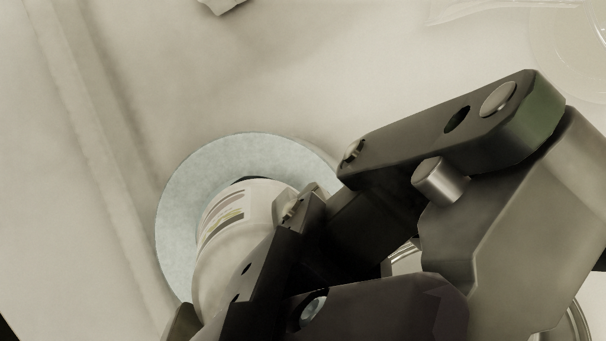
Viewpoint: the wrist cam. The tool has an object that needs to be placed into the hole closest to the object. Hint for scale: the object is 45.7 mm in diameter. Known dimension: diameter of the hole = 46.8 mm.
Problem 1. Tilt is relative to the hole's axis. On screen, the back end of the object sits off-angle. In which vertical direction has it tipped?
Down

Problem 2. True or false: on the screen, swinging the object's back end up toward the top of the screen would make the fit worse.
False

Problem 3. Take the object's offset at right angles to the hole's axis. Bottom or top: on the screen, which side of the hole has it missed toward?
top

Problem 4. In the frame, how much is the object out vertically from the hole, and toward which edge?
0.6 mm, toward the top edge

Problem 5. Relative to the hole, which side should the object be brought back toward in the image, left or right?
Left

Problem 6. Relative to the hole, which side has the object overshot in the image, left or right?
Right

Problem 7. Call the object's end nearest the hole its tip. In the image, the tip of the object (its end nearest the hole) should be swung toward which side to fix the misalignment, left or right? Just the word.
right

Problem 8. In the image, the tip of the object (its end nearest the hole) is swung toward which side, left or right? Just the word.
left
